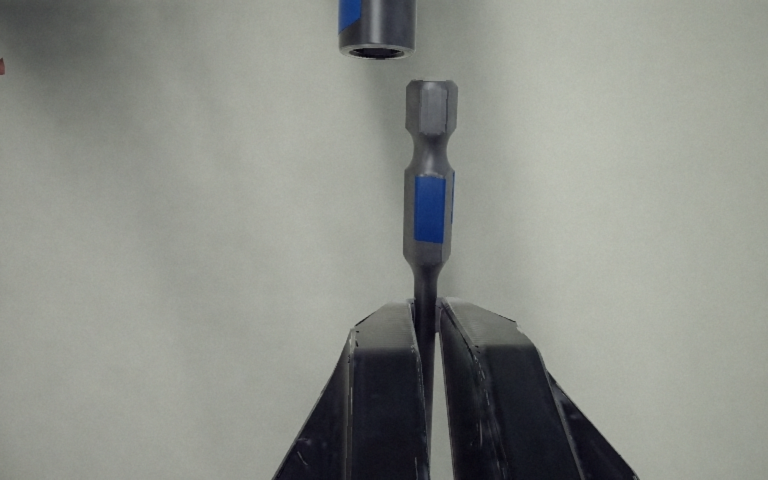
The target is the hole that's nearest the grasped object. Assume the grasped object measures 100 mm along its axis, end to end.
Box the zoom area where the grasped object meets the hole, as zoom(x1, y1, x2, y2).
zoom(330, 10, 580, 260)
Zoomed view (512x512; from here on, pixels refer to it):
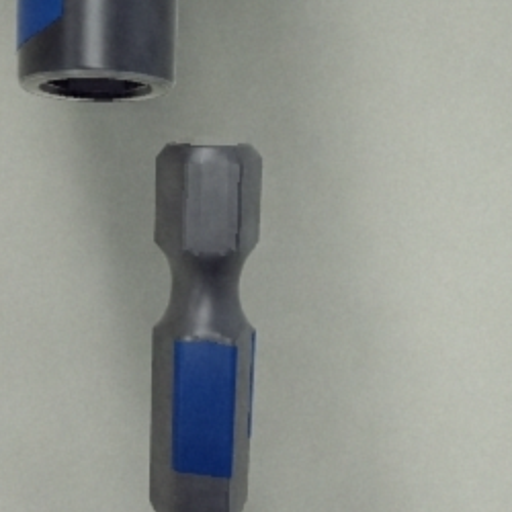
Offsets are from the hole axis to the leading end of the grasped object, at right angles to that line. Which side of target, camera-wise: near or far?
Far.
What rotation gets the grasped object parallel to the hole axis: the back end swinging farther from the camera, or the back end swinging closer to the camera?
closer
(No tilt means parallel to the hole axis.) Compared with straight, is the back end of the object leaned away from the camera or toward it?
Away from the camera
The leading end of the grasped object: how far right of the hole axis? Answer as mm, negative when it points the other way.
8
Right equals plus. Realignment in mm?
-8 mm
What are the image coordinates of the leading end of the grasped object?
(209, 140)
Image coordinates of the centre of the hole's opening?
(96, 88)
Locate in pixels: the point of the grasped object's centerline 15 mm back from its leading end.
(202, 360)
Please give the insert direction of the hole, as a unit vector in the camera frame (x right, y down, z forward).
[0.03, -1.00, -0.08]
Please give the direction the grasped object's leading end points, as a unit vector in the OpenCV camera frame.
[0.01, -0.94, -0.34]
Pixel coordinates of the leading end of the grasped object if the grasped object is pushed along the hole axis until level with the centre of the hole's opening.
(211, 95)
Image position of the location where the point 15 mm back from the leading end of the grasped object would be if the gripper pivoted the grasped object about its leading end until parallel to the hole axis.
(202, 368)
